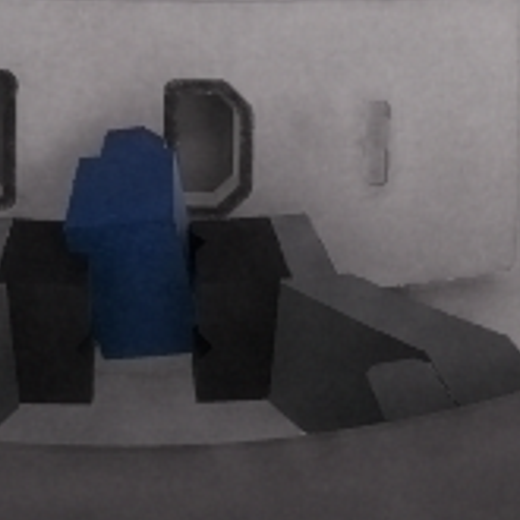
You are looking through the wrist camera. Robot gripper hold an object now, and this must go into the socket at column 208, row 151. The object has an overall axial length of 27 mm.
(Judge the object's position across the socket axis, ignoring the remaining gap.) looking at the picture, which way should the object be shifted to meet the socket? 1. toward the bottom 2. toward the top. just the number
2
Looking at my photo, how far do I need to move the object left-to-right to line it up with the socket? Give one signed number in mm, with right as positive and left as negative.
+9 mm
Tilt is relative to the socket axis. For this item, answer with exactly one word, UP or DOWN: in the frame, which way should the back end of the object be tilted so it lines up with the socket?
UP
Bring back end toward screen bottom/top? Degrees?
Toward screen top, 20°
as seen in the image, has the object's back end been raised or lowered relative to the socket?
it's been lowered.
